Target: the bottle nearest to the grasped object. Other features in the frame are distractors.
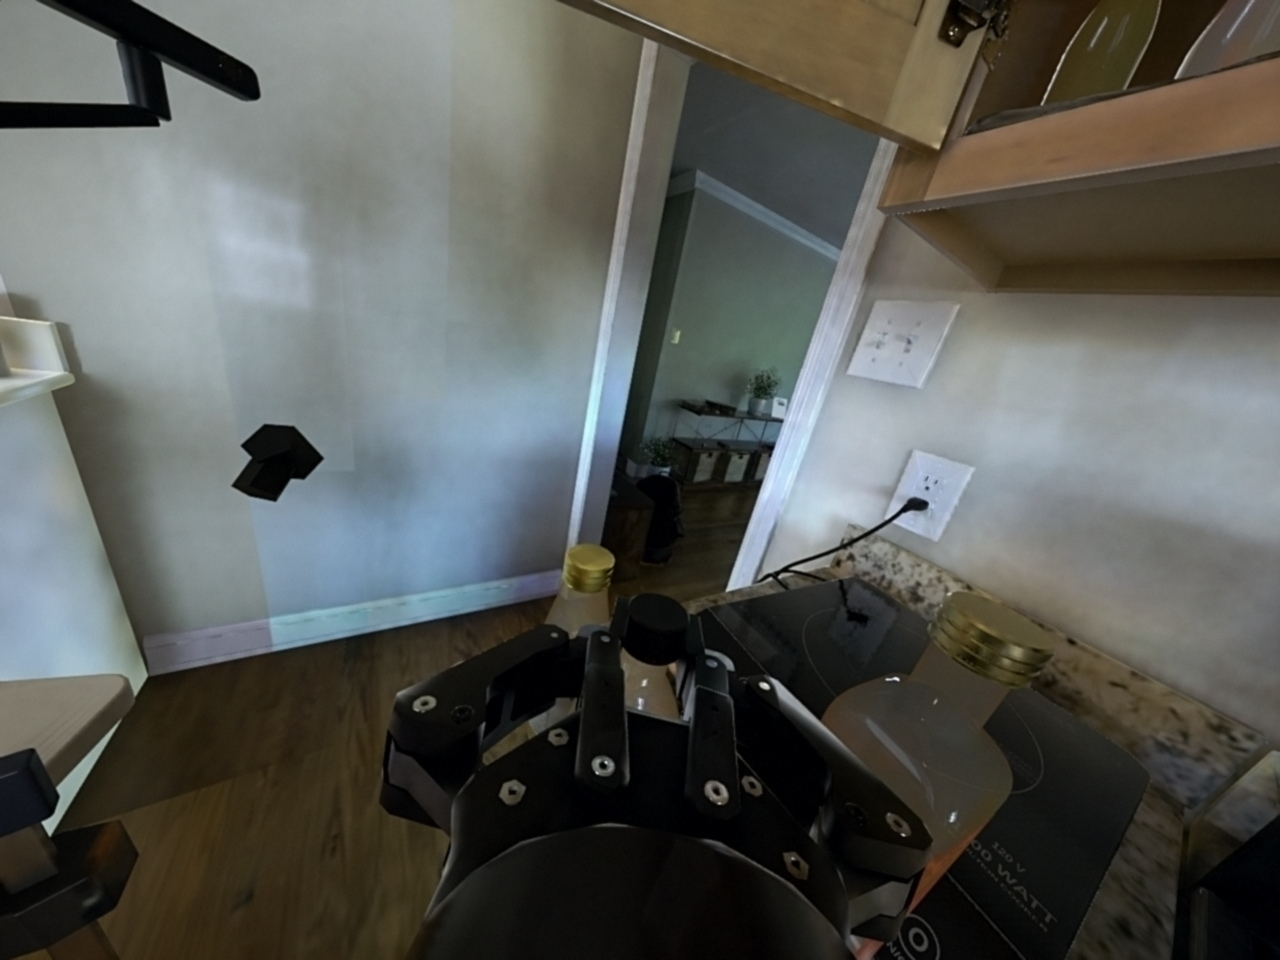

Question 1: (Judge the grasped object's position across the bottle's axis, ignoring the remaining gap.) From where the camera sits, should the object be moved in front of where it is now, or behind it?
behind
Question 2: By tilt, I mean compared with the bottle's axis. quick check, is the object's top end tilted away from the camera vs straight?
yes
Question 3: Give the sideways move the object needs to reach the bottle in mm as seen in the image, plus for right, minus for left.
-2 mm
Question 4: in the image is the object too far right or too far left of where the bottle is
too far right
